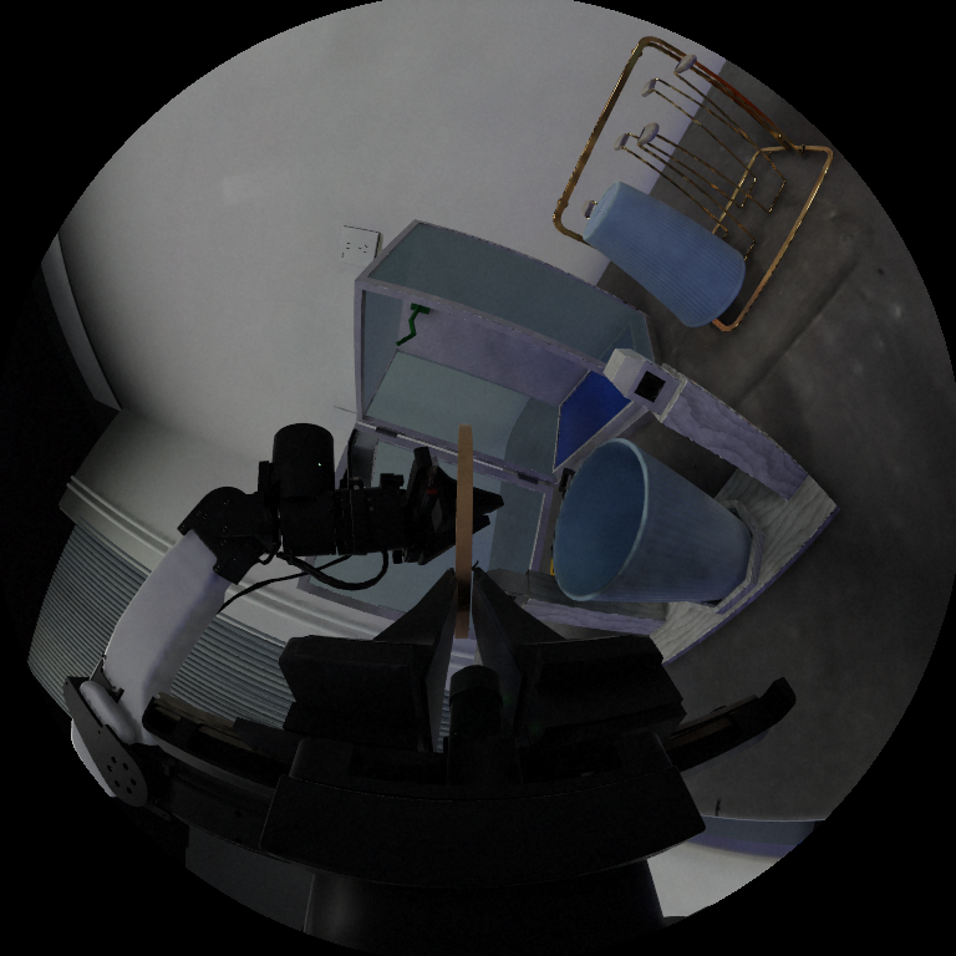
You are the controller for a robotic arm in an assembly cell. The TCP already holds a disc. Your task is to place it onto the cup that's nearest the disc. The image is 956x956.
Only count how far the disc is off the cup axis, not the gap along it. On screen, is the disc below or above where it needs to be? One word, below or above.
below

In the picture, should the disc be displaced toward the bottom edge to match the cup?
No

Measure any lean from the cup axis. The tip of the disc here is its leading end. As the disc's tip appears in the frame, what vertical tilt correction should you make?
Tip tilted down

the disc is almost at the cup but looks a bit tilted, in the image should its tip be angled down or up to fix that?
its tip should be angled down.

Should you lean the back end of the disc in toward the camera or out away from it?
toward

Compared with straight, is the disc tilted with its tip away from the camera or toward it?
It's tilted with its tip toward the camera.

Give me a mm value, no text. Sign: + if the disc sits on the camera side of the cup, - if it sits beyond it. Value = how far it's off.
-30
